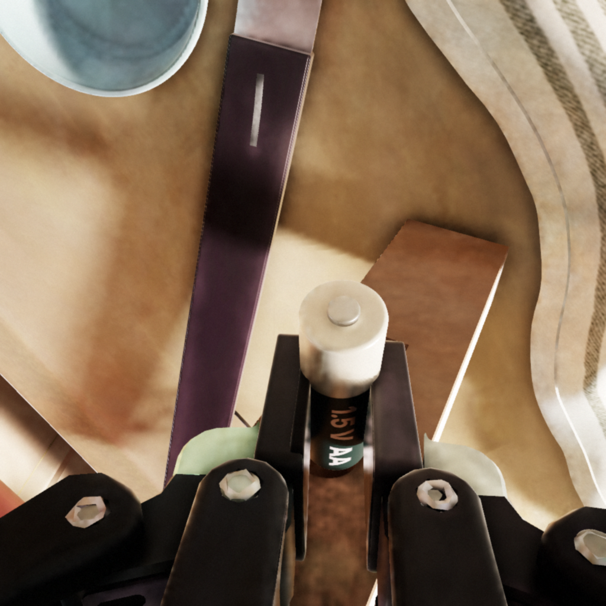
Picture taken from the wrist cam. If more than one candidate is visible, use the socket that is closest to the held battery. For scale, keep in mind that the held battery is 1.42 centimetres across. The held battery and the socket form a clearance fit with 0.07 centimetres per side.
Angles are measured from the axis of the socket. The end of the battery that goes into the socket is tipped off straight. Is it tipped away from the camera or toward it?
away
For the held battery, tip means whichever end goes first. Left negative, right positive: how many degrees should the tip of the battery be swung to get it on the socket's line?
-2°
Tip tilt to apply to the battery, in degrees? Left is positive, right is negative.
+2°
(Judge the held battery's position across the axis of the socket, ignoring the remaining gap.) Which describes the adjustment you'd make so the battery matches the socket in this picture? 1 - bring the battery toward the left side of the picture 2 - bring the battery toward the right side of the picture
1
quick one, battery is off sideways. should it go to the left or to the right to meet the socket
to the left
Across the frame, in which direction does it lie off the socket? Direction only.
right
